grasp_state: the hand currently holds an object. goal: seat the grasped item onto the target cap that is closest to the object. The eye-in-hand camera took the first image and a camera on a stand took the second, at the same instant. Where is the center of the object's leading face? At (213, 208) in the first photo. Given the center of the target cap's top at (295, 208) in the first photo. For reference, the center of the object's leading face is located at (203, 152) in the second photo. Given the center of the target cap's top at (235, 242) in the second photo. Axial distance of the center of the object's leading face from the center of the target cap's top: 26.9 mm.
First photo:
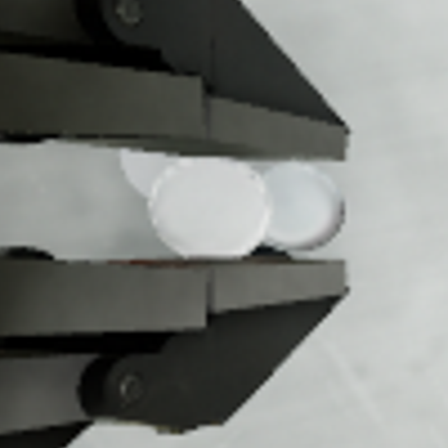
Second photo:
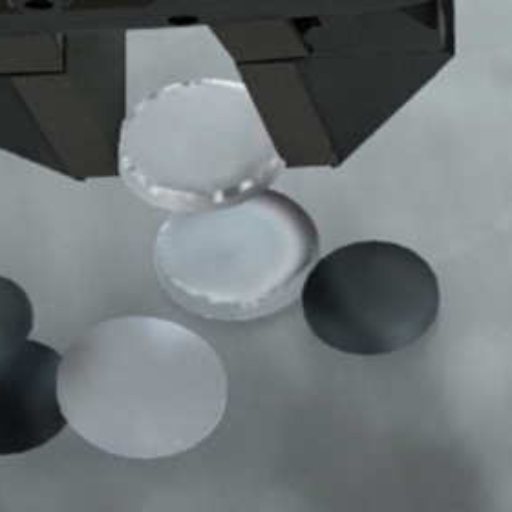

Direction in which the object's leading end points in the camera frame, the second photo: [0.11, 0.72, 0.69]
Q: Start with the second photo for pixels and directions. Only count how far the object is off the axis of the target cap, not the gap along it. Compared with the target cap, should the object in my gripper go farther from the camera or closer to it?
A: It should go farther from the camera.
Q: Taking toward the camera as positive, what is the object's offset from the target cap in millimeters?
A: 10.2 mm
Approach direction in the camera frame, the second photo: [0.10, 0.67, 0.74]
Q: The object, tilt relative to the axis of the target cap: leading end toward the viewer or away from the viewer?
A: Toward
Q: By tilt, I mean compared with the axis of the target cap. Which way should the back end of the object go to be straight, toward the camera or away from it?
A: Toward the camera, by 4°.
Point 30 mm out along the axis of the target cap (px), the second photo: (215, 64)
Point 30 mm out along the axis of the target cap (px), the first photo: (275, 215)
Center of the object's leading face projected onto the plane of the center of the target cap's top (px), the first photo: (240, 202)
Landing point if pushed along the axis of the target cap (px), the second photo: (222, 310)
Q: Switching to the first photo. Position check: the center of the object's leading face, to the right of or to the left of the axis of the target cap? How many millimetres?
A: 10.4 mm left
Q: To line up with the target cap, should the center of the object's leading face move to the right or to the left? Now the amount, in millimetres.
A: 10.4 mm right
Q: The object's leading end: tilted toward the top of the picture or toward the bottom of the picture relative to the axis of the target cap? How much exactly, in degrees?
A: 1° down
